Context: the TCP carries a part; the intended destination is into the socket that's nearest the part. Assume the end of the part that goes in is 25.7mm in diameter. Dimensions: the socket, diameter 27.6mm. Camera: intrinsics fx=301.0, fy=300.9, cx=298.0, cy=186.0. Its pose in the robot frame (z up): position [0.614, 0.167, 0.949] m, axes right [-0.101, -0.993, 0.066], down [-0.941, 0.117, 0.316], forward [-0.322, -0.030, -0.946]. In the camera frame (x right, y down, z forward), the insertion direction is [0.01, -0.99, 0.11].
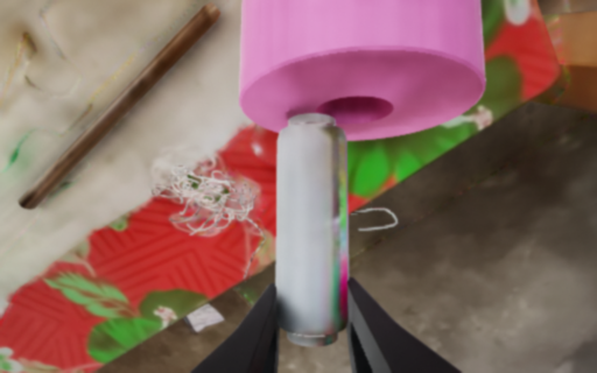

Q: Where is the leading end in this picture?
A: (311,121)
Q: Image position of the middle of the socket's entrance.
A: (353,111)
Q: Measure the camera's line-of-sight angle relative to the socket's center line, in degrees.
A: 70 deg
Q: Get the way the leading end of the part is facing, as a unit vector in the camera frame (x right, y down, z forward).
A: [0.00, -0.99, 0.10]
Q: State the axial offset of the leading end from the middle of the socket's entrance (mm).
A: 2.3 mm
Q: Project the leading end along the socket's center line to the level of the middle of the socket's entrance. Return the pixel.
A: (312,115)
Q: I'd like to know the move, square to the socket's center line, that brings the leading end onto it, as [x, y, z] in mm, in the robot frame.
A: [0.2, -14.6, 4.8]
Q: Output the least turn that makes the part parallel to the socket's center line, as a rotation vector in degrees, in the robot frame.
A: [0, 0, 0]
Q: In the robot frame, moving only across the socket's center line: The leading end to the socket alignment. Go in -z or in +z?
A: +z
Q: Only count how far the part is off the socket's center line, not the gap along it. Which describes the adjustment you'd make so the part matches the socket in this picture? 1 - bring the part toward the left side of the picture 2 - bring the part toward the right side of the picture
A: 2
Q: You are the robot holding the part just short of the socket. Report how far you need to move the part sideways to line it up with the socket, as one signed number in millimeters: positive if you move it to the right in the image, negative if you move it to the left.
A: +15.2 mm
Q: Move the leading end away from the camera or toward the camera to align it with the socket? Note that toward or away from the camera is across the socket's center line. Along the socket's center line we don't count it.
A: Toward
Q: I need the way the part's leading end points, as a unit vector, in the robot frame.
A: [0.90, -0.12, -0.41]
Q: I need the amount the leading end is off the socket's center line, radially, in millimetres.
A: 15.4 mm
